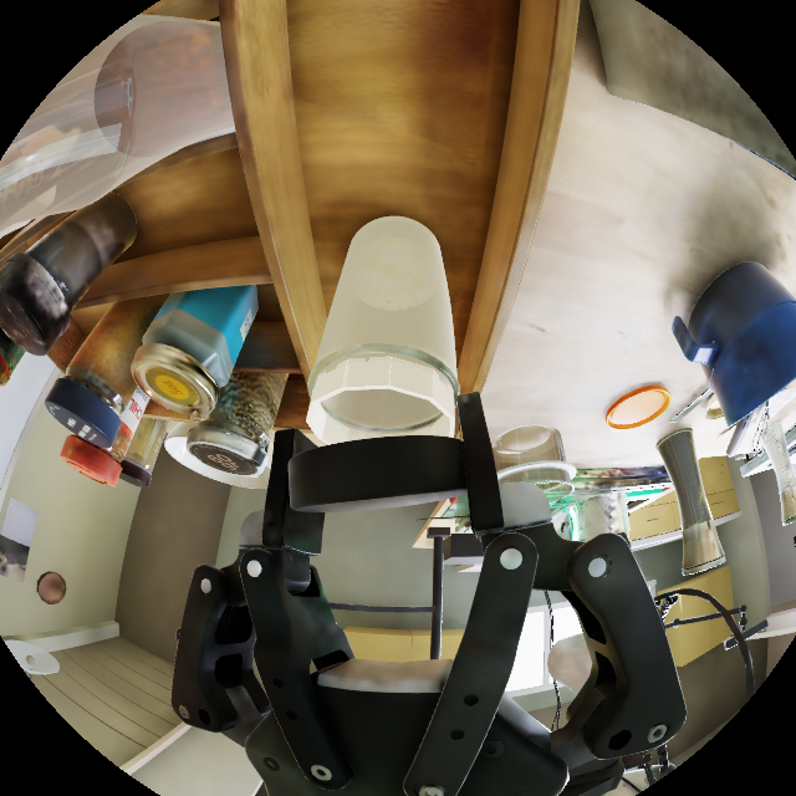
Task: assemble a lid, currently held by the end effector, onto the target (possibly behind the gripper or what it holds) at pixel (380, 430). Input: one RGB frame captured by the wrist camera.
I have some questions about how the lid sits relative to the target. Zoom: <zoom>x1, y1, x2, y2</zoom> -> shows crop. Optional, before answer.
<zoom>210, 300, 510, 600</zoom>
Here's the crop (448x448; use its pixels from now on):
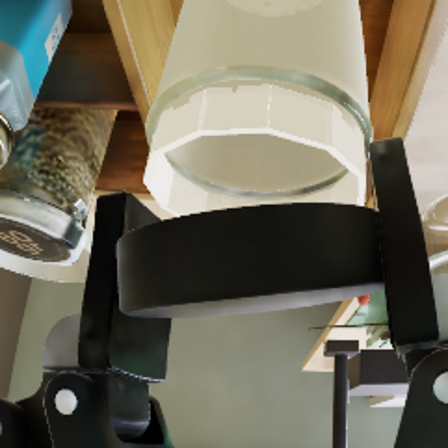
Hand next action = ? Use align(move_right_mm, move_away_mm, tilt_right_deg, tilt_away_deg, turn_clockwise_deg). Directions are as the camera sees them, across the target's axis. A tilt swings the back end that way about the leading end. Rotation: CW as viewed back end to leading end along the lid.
align(0.0, -1.0, -10, -11, 0)
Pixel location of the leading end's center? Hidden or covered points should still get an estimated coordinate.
[250, 238]
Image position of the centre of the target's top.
[254, 195]
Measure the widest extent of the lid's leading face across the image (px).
267 px
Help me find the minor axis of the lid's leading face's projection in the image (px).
57 px
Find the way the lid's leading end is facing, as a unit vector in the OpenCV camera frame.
[-0.11, -0.92, 0.38]
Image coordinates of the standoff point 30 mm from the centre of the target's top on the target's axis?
[242, 345]
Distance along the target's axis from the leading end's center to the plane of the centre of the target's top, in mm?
9 mm
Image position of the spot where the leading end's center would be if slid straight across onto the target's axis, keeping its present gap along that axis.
[250, 236]
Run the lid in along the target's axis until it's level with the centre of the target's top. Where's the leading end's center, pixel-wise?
[254, 197]
